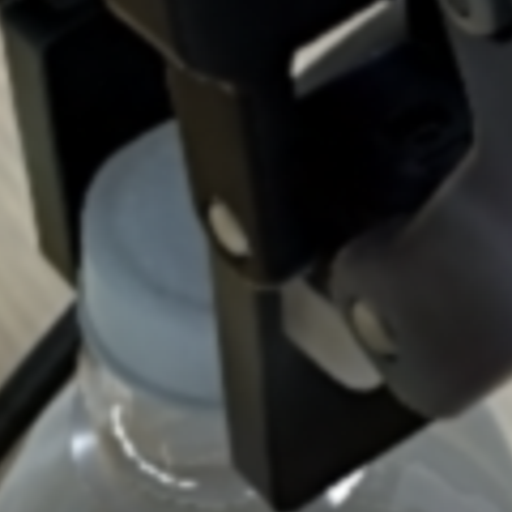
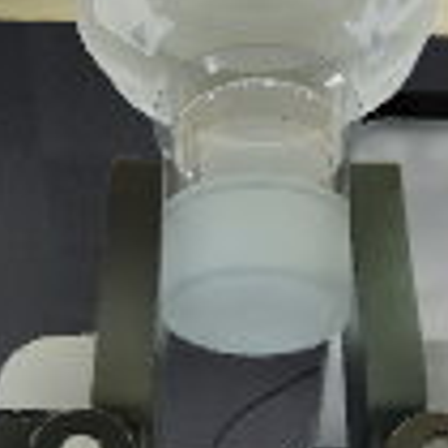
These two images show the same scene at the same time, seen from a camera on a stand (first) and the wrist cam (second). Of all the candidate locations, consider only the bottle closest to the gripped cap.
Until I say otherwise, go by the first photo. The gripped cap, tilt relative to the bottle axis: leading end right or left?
Left
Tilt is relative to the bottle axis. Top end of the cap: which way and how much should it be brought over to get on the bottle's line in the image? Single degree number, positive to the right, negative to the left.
-6°
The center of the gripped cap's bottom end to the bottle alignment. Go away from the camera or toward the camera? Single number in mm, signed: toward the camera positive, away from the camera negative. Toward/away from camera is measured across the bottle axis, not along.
+1.4
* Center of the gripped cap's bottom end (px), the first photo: (231, 294)
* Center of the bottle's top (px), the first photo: (209, 350)
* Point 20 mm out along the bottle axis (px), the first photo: (180, 226)
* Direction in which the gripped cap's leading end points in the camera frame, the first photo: [0.08, 0.66, 0.74]
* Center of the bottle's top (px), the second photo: (258, 184)
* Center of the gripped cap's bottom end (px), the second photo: (257, 234)
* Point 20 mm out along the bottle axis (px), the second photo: (259, 302)
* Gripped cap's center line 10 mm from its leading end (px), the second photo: (257, 299)
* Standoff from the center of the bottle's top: 6.1 mm
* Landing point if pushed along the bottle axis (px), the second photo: (256, 200)
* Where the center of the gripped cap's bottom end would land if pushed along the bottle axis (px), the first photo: (239, 331)
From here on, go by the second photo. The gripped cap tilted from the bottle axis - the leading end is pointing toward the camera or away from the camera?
Toward
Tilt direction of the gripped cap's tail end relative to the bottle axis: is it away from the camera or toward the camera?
Away
